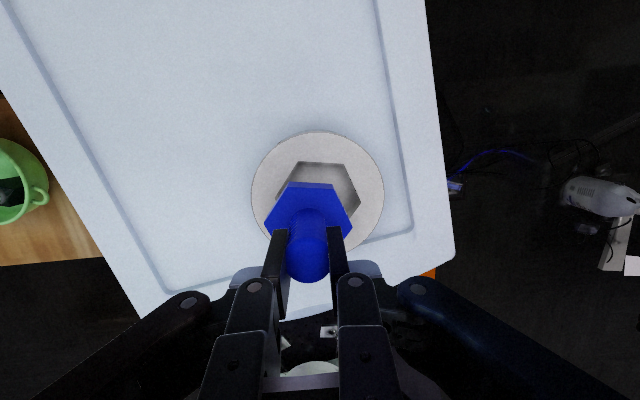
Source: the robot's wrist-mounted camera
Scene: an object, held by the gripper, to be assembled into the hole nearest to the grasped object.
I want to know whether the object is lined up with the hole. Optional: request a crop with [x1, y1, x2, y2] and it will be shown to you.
[190, 130, 390, 330]
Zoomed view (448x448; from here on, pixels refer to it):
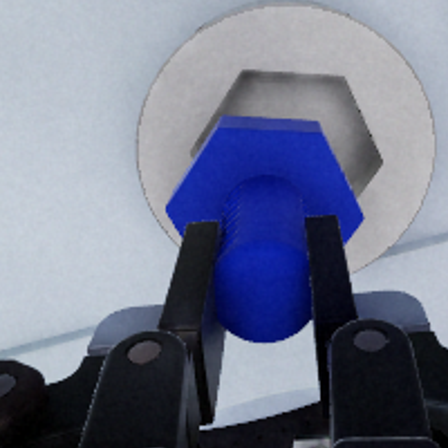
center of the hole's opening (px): [287, 157]
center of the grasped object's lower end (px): [265, 195]
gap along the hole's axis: 11.3 mm
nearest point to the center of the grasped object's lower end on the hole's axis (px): [288, 170]
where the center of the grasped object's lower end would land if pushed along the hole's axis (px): [265, 181]
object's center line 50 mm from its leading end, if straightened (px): [265, 287]

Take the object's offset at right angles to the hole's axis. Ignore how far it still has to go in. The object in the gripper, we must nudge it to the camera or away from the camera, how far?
To the camera, 7.1 mm.

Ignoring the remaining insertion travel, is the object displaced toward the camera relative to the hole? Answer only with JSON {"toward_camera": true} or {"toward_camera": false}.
{"toward_camera": false}

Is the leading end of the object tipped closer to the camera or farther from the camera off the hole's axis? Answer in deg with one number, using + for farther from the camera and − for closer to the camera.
1

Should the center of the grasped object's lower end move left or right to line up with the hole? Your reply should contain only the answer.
right

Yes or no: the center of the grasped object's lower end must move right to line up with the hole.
yes
